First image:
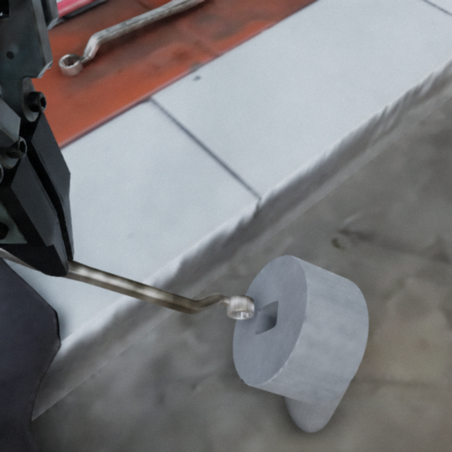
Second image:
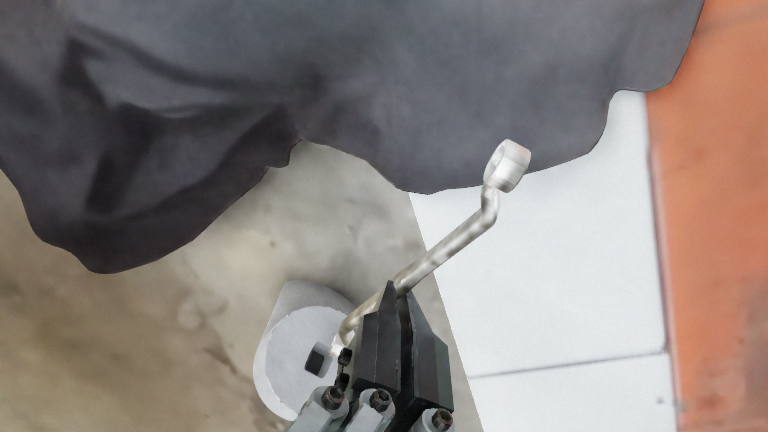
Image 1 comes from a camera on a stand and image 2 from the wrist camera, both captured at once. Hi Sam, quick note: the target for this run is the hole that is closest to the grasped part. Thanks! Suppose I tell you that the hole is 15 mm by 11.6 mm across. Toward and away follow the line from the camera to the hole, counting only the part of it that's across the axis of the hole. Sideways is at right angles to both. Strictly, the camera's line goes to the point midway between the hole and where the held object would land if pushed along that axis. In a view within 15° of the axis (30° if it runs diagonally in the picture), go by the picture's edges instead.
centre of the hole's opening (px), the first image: [266, 317]
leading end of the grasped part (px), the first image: [252, 310]
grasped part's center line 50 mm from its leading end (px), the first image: [136, 275]
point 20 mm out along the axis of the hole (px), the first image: [222, 302]
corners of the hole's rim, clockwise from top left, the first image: [258, 309], [278, 298], [276, 327], [254, 336]
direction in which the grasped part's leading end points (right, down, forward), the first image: [0.90, 0.32, 0.29]
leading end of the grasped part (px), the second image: [335, 349]
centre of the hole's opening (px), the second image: [320, 359]
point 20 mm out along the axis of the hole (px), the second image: [332, 352]
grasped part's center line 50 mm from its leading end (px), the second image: [376, 318]
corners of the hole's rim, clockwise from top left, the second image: [316, 340], [336, 351], [323, 379], [302, 368]
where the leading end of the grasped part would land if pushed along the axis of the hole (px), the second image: [334, 350]
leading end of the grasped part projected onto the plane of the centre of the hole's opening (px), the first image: [258, 312]

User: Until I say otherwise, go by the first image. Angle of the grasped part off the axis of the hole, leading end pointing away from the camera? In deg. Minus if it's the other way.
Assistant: -4

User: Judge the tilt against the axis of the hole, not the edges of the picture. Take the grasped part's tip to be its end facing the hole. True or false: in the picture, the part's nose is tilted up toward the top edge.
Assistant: True

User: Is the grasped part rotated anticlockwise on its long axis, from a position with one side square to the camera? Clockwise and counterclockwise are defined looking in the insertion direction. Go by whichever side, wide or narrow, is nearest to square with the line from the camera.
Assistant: yes

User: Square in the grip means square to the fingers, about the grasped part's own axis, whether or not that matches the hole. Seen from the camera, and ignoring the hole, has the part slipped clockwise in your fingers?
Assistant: Yes

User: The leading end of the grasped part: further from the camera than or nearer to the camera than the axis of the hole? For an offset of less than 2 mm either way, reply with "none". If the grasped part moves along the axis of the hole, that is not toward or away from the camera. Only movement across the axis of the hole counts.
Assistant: further

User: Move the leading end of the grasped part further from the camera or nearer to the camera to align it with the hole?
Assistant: nearer

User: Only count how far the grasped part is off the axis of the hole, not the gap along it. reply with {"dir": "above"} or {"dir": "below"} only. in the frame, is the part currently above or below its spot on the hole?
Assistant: {"dir": "above"}

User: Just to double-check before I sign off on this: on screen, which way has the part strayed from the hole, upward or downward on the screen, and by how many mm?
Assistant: Upward, 0.9 mm
